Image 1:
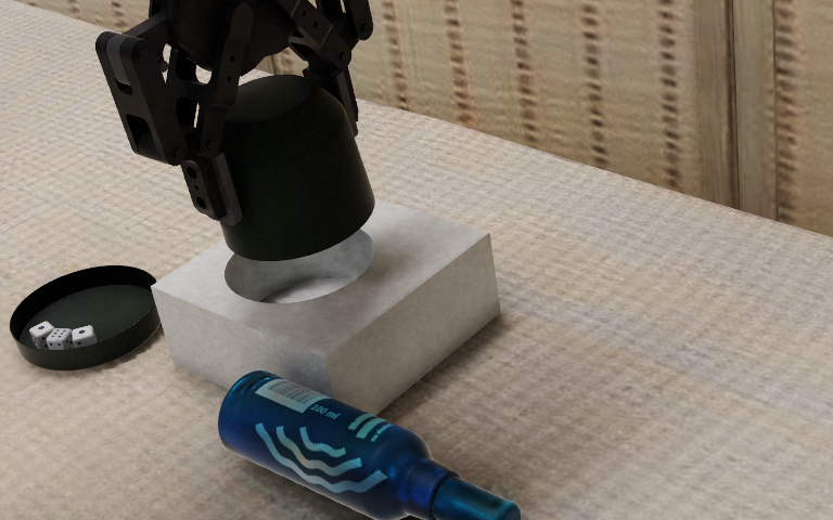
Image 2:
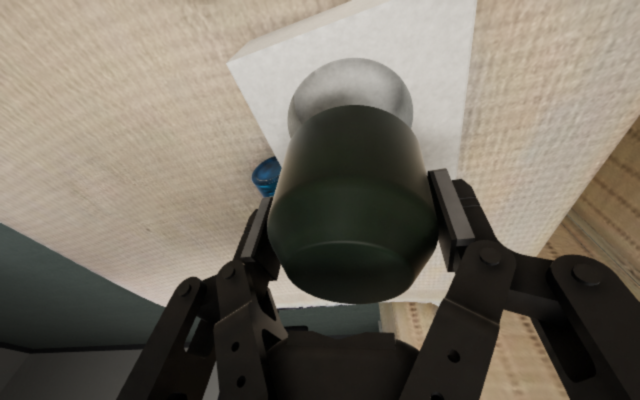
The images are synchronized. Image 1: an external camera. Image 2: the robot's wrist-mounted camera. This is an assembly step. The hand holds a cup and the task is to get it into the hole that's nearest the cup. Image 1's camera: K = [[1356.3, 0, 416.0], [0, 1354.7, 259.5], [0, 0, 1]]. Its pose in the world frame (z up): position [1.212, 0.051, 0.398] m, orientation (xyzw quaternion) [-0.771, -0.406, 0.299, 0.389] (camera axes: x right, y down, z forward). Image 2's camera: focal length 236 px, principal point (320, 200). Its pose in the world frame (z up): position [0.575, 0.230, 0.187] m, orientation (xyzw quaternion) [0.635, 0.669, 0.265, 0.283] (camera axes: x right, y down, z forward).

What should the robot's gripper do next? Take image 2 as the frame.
Tilt the cup's rear end 4° to the right, pivoting on its leading end. Shift the cup 0.9 mm to the right and 10.9 mm nearer to the camera. Then push it straight in.
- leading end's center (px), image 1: (299, 216)
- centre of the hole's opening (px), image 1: (299, 260)
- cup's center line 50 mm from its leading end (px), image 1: (271, 128)
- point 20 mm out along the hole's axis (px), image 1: (291, 226)
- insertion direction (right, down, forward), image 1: [0.15, 0.84, 0.52]
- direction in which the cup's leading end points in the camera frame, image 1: [0.21, 0.82, 0.54]
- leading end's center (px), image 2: (350, 170)
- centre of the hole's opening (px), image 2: (348, 127)
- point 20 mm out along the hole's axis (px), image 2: (350, 144)
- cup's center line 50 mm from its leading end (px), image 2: (348, 243)
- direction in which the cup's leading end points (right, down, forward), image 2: [0.11, -0.70, 0.70]
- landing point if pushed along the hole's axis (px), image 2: (348, 142)
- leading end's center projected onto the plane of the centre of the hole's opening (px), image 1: (310, 267)
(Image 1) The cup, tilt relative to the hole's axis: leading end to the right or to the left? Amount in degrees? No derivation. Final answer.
right, 4°
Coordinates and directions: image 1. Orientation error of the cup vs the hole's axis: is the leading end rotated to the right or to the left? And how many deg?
right, 4°
